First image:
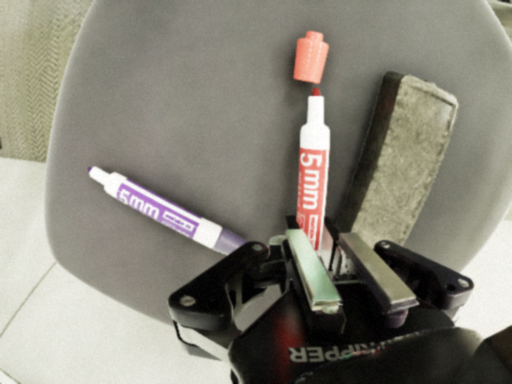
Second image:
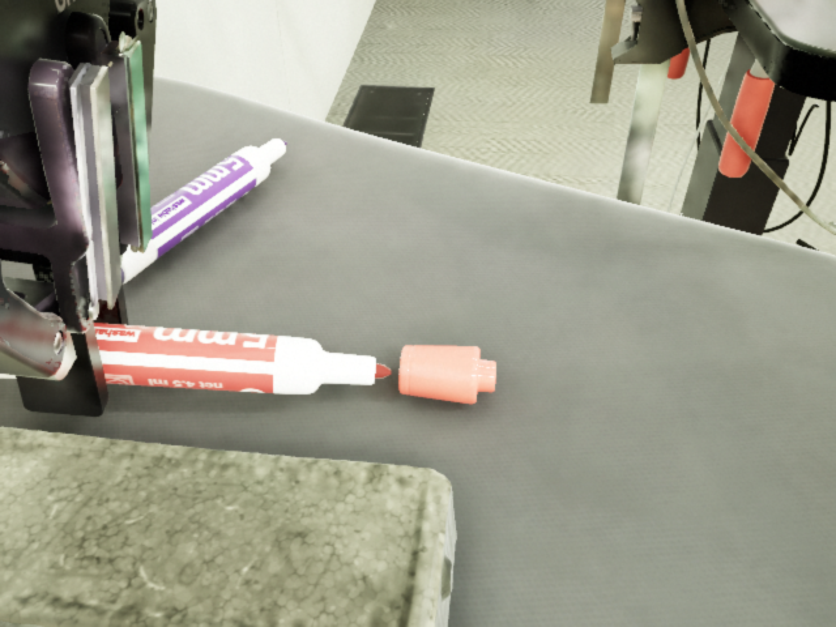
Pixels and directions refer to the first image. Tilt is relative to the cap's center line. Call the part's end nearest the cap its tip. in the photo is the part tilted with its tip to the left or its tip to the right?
left

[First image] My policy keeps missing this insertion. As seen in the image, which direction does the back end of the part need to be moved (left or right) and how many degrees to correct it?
Left, 10 degrees

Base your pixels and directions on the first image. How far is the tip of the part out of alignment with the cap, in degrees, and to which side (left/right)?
10 degrees, left

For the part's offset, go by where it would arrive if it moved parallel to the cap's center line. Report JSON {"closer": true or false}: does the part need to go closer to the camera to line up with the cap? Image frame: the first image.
{"closer": false}

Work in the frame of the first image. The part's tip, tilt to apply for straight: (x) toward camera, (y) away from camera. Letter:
x

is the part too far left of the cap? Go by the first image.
no

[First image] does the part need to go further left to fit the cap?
yes
